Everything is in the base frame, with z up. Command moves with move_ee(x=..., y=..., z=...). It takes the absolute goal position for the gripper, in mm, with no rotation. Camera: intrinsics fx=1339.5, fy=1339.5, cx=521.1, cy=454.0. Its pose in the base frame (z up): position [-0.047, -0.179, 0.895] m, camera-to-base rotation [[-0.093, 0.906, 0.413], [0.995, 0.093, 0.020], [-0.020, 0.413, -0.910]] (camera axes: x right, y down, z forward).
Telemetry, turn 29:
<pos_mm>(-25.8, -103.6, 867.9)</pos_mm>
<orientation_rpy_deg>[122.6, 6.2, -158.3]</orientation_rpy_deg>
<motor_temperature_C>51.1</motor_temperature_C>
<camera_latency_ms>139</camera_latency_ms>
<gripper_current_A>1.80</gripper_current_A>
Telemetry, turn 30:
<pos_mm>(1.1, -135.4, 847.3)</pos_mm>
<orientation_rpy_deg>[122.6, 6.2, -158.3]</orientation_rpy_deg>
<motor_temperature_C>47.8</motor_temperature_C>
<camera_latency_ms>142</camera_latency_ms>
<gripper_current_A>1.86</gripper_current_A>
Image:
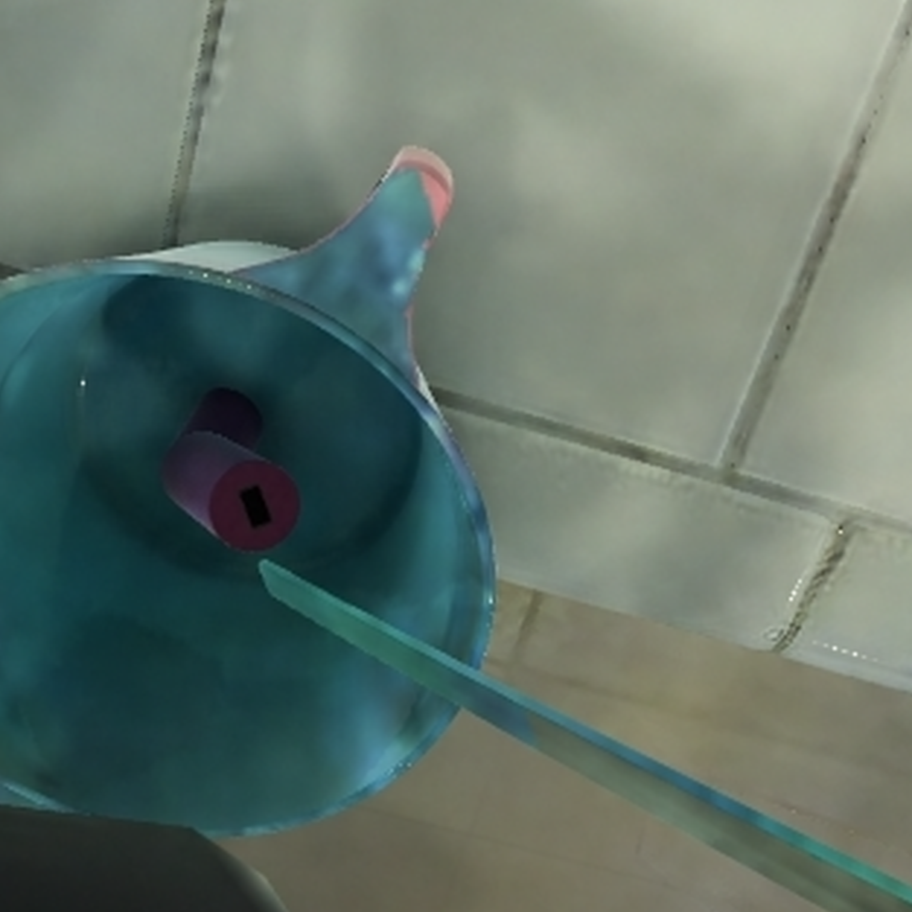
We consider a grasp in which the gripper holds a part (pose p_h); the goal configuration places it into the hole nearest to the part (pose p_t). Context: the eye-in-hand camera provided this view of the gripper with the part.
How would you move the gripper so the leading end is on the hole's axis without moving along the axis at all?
move_ee(x=-1.7, y=-129.7, z=843.5)
